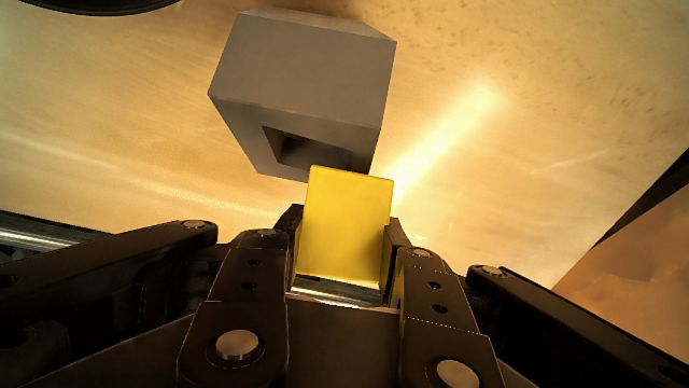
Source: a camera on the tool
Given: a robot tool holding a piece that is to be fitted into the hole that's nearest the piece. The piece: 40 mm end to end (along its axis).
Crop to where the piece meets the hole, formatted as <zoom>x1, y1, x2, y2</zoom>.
<zoom>210, 50, 530, 370</zoom>
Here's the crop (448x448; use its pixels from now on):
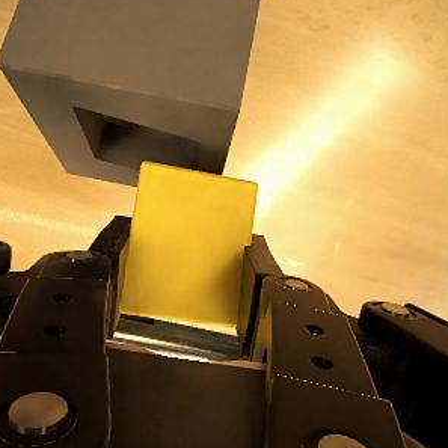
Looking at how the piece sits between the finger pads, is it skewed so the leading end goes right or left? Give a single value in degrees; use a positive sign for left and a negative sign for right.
0
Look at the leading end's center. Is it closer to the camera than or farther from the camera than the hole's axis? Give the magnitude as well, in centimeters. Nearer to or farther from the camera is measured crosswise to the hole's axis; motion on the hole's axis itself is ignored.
farther, 0.3 cm
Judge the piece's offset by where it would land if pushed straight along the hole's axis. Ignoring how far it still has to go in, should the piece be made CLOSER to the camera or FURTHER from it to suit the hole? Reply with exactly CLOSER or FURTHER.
CLOSER
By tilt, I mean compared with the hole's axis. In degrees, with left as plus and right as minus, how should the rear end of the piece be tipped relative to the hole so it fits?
+4°
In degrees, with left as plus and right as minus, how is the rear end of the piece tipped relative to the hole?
-4°
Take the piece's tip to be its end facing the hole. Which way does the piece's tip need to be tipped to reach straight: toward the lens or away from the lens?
Away from the lens, by 9°.
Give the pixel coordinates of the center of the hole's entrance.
x=142, y=151
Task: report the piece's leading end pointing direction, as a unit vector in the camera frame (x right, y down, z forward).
[0.15, -0.98, 0.15]
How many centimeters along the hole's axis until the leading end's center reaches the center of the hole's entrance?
0.5 cm
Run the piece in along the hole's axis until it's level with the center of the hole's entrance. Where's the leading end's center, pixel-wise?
x=202, y=168
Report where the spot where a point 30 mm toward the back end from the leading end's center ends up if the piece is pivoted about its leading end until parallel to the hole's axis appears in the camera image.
x=180, y=279
